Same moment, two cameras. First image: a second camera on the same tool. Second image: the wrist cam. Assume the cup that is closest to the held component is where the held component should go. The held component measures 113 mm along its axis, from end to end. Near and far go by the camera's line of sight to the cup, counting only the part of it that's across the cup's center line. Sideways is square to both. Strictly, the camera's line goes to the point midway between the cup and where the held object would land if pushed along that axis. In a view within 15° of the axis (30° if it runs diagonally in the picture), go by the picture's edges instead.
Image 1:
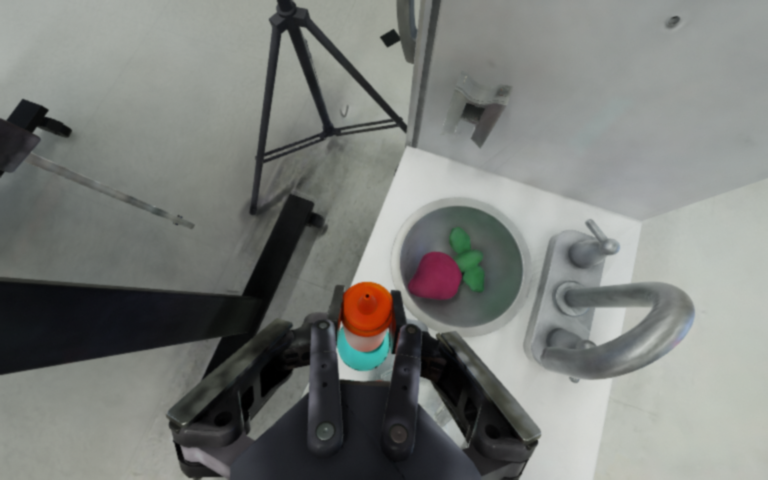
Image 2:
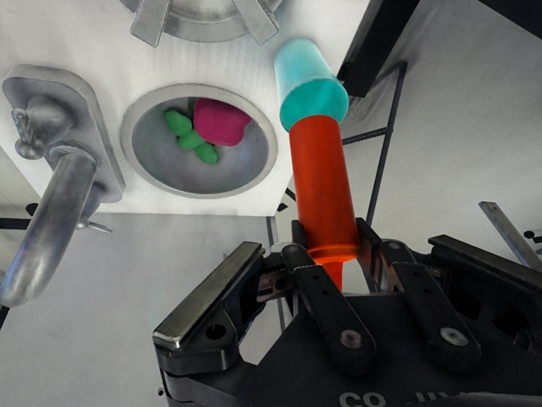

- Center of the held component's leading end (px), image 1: [365, 331]
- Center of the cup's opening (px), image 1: [363, 342]
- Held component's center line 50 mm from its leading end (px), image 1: [366, 319]
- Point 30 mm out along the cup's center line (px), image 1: [360, 346]
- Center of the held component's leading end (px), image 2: [313, 130]
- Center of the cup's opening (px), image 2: [314, 111]
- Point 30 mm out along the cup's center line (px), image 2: [324, 141]
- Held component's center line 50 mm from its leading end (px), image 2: [322, 195]
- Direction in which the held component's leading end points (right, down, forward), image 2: [-0.06, -0.93, 0.35]
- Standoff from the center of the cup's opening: 7 mm
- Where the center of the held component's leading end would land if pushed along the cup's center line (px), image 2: [311, 124]
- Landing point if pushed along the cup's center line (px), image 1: [365, 330]

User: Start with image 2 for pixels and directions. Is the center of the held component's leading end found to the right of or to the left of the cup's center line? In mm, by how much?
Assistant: Left, 4 mm

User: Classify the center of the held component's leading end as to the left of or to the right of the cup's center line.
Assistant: Left

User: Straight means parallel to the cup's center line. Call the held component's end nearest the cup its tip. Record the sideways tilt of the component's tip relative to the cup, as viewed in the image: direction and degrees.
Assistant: Right, 8°

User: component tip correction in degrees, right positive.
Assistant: -8

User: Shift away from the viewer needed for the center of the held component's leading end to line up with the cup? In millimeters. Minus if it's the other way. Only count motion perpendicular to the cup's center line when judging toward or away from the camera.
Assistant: -10

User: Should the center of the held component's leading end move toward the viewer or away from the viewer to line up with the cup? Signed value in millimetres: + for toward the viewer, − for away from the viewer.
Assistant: 10

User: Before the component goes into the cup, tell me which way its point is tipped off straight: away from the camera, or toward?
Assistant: Toward

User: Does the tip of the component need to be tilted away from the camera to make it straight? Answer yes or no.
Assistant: yes

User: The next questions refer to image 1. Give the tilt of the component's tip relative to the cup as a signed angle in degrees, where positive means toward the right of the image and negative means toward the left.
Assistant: -5°

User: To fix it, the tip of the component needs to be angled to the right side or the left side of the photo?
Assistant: It needs to be angled to the right side.
